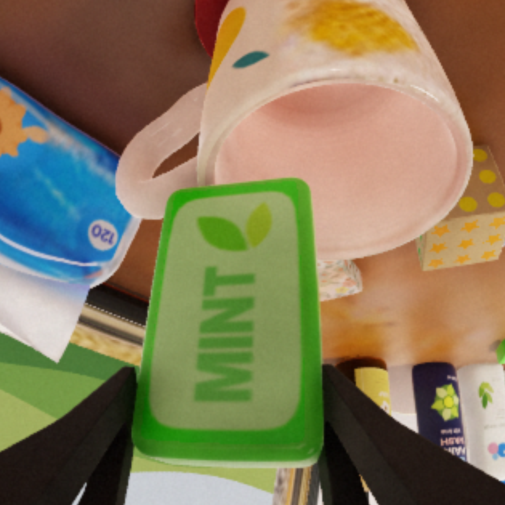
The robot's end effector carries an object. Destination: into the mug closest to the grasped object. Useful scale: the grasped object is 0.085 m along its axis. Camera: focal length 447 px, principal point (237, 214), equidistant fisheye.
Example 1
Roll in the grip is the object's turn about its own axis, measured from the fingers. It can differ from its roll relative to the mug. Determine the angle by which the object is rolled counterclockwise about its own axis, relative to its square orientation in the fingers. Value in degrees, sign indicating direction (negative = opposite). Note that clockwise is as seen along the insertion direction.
14

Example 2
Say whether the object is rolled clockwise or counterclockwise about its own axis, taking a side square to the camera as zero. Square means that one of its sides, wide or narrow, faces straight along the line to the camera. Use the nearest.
Counterclockwise

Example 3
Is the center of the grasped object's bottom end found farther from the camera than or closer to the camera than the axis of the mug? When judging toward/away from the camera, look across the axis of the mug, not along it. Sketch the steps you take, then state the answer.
Leading end at (242, 200), mug at (338, 188)
Gap along the axis ≈ 0.9 mm
Pushed straight in, it lands at (242, 198)
Its miss has a component of 6.7 px farther from the camera
Scale that way ≈ 1.95 px/mm
Offset = 6.7 / 1.95 = 3.4 mm
Final answer: Farther
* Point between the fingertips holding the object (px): (226, 384)
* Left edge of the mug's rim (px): (211, 193)
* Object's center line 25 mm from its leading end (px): (239, 264)
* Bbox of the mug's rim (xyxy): [211, 84, 461, 257]
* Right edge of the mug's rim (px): (457, 186)
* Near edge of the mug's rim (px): (346, 84)
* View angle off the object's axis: 51°
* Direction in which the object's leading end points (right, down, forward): [0.04, -0.80, 0.60]
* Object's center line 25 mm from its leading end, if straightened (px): (238, 263)
